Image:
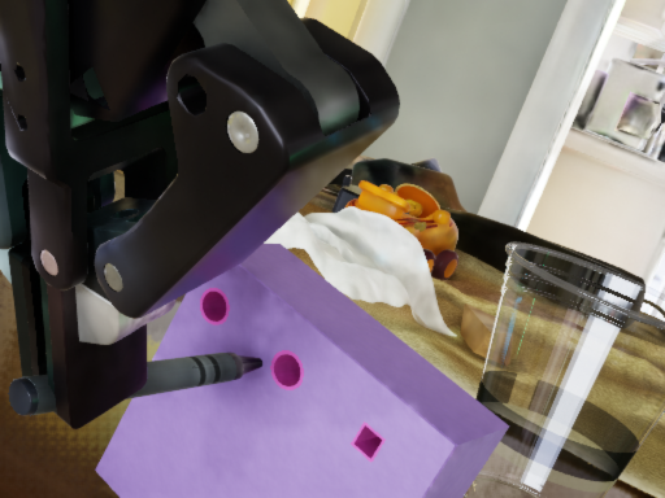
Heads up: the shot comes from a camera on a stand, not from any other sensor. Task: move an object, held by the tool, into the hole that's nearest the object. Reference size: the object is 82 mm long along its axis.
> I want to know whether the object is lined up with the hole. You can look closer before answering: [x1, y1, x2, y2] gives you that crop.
[180, 280, 350, 450]
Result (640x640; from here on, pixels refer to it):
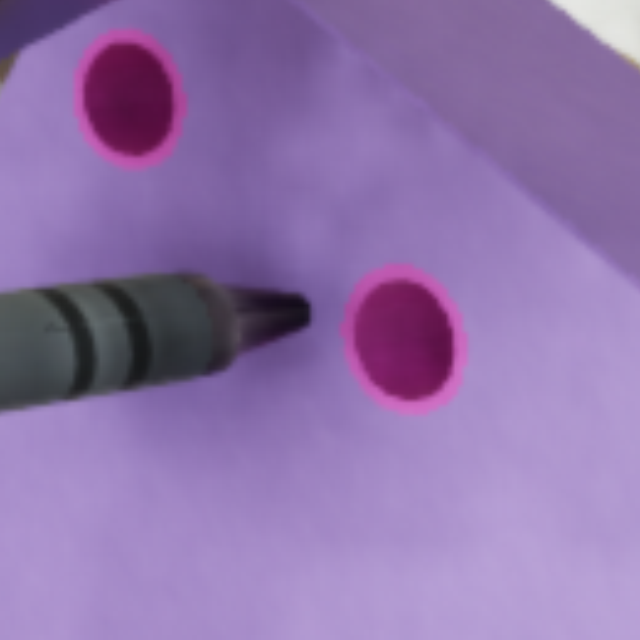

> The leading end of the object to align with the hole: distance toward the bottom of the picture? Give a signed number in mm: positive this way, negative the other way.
3.3

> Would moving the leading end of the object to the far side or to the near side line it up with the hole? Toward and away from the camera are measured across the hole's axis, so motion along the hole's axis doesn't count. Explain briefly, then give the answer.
Leading end at (301, 310), hole at (403, 341)
Gap along the axis ≈ 0.2 mm
Pushed straight in, it lands at (303, 310)
Its miss has a component of 95.2 px to the far side
Scale that way ≈ 11.15 px/mm
Offset = 95.2 / 11.15 = 8.5 mm
=> near side

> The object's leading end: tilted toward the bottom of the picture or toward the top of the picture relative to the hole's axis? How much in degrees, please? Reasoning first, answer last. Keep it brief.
Leading end at (301, 310)
30 mm back along its center line: (23, 354)
If it were straight, that would be at (30, 348)
The difference has a component of 5.5 px toward the bottom of the picture
At about 15.07 px/mm, that's 5.5 / 15.07 = 0.4 mm
Its tail end leans asin(0.4 / 30) = 1° that way, so its leading end points toward the top of the picture
=> 1° up

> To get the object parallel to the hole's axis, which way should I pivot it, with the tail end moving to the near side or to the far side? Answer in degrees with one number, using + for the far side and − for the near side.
-1
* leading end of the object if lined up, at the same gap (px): (402, 341)
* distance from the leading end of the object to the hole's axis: 9.2 mm
